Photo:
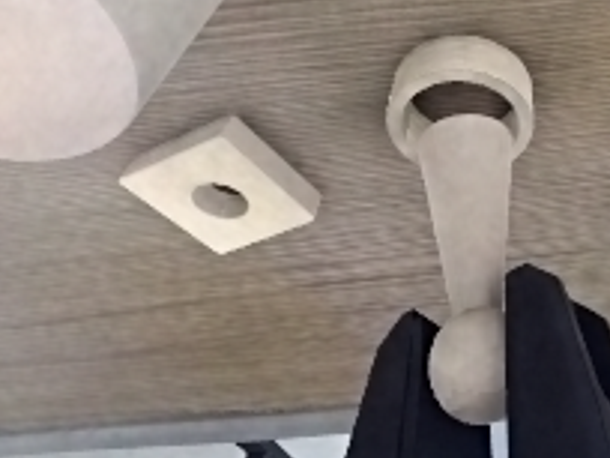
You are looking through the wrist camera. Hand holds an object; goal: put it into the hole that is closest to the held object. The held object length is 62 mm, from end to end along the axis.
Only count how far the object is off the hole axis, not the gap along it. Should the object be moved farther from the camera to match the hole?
Yes
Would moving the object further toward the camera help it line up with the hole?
No
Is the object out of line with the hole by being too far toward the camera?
Yes
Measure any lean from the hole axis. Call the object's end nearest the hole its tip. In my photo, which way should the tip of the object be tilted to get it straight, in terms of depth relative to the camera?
Away from the camera
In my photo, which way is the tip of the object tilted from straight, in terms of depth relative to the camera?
Toward the camera
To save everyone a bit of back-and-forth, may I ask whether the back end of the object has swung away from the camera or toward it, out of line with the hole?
Away
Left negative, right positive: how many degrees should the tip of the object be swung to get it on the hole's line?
7°
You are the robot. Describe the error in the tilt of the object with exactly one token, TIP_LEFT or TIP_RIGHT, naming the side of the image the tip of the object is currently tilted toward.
TIP_LEFT
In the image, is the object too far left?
No
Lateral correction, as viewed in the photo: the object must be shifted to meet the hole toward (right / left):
Left
